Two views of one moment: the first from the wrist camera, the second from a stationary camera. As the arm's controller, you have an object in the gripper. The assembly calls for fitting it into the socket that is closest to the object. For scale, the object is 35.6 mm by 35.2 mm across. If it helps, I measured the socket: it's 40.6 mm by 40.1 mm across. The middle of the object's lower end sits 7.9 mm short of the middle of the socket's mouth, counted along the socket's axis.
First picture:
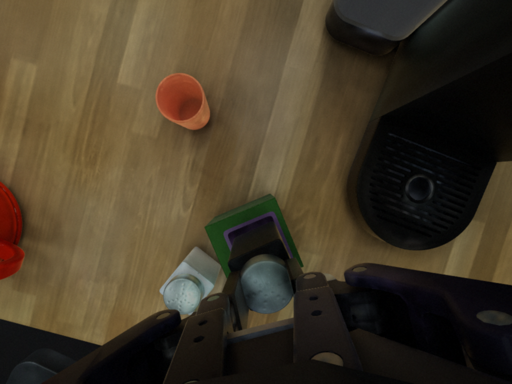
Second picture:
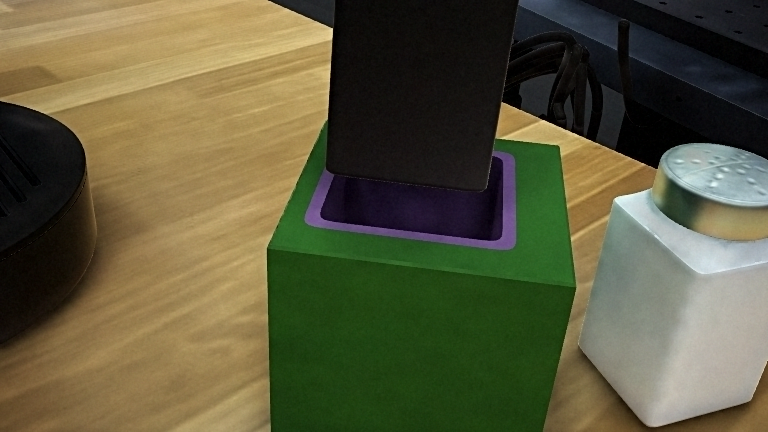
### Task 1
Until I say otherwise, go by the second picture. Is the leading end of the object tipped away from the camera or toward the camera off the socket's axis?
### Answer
toward
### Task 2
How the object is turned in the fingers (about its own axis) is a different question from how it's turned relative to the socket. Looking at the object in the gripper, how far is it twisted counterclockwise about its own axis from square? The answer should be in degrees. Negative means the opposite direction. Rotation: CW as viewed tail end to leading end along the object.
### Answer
11
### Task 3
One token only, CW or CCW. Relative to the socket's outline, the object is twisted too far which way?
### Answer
CCW
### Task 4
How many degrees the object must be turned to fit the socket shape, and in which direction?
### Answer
2° clockwise
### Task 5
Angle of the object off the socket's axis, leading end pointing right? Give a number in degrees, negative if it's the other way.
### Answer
-1
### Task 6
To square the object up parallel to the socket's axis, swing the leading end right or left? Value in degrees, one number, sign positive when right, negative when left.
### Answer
1
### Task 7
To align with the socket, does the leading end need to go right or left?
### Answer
right
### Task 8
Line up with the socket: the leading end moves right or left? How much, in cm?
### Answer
0.25 cm right
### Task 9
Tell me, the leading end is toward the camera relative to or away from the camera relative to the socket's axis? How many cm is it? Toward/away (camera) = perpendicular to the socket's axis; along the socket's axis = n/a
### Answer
0.09 cm away
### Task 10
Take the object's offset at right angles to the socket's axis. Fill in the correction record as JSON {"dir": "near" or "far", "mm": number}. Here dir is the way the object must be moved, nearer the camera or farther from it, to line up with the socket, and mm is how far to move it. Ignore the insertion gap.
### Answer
{"dir": "near", "mm": 0.9}
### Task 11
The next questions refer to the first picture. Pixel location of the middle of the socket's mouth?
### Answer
(258,246)
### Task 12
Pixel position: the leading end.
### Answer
(262,248)
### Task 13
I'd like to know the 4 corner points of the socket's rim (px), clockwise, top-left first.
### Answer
(226,233), (271,214), (290,258), (245,277)
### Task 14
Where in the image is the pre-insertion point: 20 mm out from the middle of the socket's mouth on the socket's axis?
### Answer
(259,253)
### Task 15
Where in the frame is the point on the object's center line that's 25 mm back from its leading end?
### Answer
(263,260)
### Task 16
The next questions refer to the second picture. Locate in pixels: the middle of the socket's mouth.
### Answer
(417,185)
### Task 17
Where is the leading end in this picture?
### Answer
(409,153)
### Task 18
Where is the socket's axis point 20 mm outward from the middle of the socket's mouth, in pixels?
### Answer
(425,108)
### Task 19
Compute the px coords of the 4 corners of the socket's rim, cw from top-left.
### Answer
(348,139), (503,156), (502,242), (316,219)
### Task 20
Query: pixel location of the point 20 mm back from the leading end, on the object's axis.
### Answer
(419,72)
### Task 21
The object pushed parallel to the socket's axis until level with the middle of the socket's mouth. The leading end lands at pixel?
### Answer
(407,183)
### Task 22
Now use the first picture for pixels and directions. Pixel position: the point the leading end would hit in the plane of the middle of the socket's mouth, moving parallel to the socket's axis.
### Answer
(261,245)
